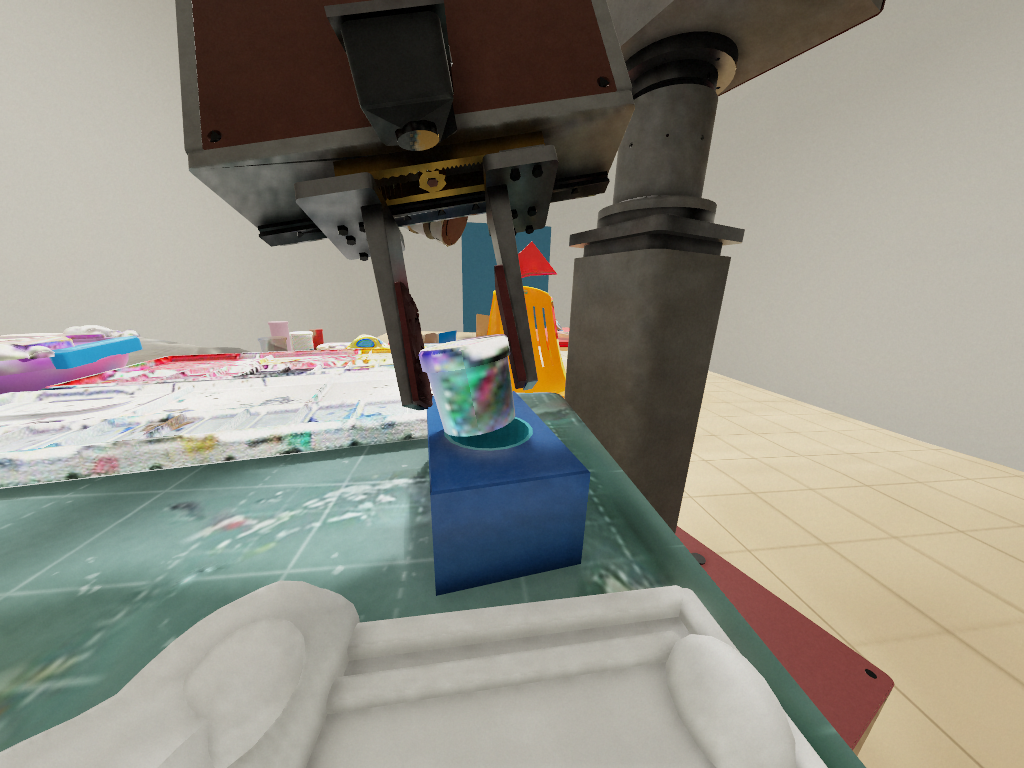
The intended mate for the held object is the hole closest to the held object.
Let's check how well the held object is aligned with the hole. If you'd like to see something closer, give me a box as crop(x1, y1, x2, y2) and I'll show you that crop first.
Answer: crop(410, 340, 590, 520)
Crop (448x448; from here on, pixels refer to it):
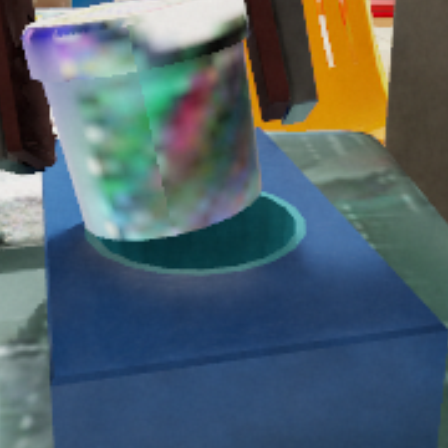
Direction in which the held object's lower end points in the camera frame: [0.17, 0.96, 0.24]
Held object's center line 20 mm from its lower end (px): (147, 78)
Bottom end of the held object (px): (174, 201)
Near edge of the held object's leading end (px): (171, 236)

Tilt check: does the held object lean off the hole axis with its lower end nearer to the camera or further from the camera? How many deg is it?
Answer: 3° nearer
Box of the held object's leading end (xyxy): [84, 169, 262, 240]
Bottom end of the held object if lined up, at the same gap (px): (196, 200)
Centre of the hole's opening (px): (196, 222)
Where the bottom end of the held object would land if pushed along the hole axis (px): (174, 223)

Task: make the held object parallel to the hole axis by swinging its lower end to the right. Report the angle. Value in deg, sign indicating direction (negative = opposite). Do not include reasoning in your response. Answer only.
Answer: -11

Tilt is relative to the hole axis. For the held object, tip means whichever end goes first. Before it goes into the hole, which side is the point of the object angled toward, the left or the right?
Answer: It's angled toward the right.
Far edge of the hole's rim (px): (194, 185)
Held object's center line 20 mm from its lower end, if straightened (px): (173, 77)
